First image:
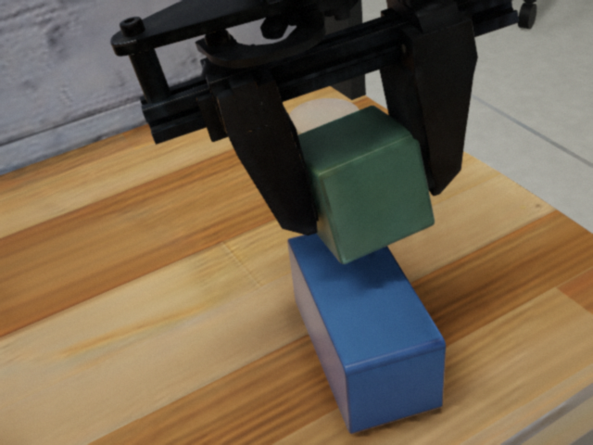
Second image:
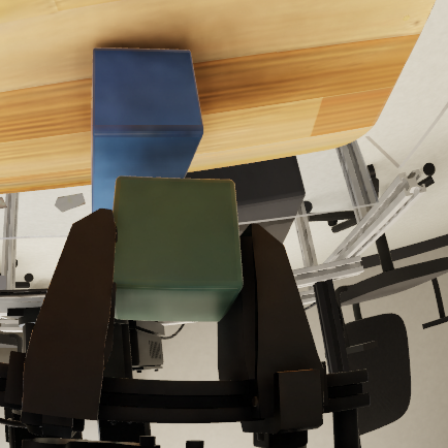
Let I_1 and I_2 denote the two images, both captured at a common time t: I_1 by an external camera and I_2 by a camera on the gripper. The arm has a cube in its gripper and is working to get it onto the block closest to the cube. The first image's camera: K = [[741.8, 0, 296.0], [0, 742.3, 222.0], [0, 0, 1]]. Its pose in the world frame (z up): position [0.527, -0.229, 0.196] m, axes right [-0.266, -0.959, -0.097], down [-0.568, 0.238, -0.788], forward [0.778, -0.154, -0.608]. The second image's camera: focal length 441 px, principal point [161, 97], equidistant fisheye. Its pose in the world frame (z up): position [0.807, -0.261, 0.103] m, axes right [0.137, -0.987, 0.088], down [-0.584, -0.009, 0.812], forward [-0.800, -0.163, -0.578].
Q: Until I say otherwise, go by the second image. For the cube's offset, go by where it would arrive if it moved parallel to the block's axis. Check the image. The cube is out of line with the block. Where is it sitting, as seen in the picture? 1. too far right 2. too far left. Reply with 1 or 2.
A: 1
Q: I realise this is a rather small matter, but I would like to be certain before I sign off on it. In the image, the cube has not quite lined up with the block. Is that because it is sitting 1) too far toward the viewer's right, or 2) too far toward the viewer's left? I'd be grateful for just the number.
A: 1
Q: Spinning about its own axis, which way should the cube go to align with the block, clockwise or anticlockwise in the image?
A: It should go clockwise.
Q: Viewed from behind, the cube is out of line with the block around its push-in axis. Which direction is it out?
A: Counterclockwise
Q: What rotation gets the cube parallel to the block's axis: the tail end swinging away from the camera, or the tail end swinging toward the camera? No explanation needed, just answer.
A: away
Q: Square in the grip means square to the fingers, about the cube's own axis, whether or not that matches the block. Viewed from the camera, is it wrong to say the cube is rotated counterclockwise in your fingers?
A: No
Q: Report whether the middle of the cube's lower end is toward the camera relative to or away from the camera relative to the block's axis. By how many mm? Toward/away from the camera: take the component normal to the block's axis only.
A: toward, 9.7 mm
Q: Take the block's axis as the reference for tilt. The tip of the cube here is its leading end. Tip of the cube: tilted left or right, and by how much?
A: Right by 6°
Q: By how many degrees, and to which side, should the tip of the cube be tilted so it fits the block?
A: 6° to the left
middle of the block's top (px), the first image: [358, 284]
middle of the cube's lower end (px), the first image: [369, 225]
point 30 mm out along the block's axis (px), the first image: [353, 202]
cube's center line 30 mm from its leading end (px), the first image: [347, 137]
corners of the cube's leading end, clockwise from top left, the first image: [306, 224], [392, 187], [437, 226], [342, 268]
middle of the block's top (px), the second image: [138, 183]
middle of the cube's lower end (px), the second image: [172, 204]
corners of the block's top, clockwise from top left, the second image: [91, 133], [205, 132], [169, 215], [91, 217]
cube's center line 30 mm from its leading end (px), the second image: [171, 307]
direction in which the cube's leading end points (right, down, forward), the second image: [0.02, -0.71, 0.70]
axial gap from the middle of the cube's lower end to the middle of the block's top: 11.9 mm
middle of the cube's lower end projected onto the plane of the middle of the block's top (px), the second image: [168, 166]
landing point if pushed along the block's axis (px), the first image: [370, 255]
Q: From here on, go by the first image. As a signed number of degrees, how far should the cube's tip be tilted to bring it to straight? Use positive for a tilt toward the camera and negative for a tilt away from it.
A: -6°
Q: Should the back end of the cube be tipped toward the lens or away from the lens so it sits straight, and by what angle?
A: Toward the lens, 6°
